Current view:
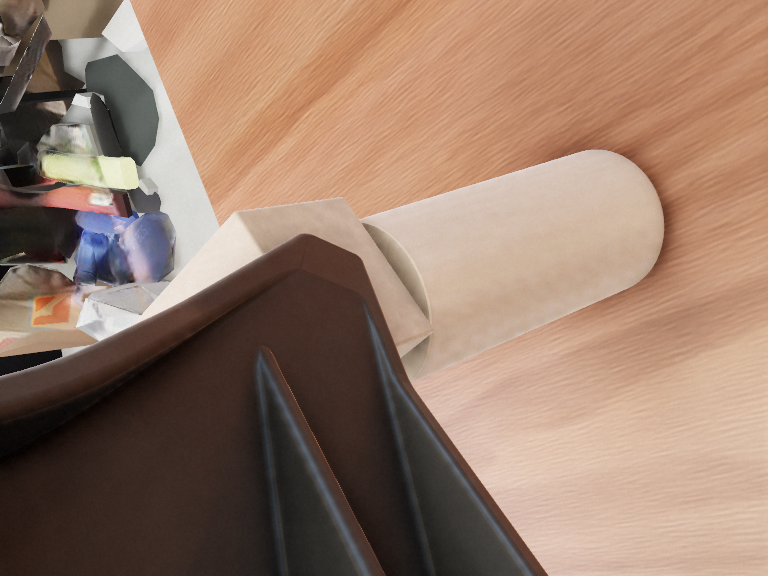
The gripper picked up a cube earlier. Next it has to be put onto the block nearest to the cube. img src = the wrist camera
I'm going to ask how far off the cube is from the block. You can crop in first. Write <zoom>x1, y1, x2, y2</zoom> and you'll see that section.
<zoom>200, 130, 580, 510</zoom>
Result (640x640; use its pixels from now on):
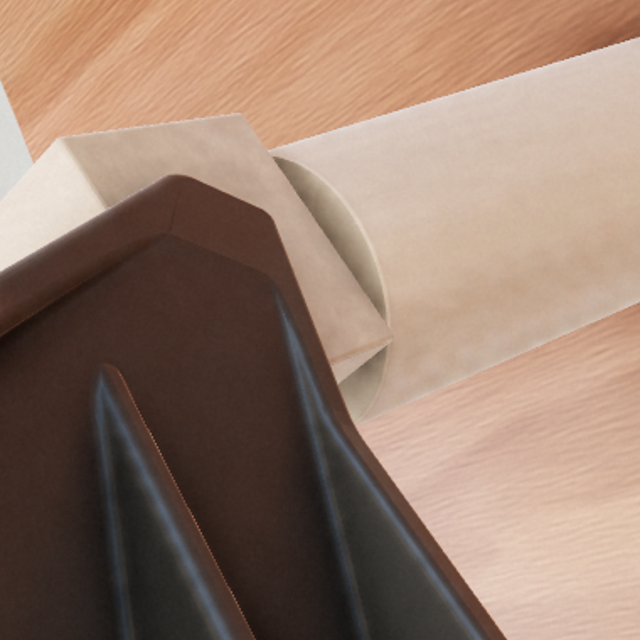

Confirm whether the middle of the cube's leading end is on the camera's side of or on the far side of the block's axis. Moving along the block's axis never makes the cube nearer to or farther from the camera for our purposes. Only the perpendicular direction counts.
far side

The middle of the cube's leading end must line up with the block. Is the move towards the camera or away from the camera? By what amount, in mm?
towards, 3 mm

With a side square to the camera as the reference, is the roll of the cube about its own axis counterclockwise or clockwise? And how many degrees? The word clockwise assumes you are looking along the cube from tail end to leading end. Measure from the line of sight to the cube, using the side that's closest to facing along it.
counterclockwise, 19.2 deg

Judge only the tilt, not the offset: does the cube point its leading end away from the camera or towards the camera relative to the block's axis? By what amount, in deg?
away, 16.0 deg

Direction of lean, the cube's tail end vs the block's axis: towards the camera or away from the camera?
towards
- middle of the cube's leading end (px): (229, 302)
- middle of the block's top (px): (283, 297)
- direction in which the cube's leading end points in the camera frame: [0.53, -0.17, 0.83]
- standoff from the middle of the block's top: 5 mm
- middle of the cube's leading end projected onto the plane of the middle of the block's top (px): (265, 290)
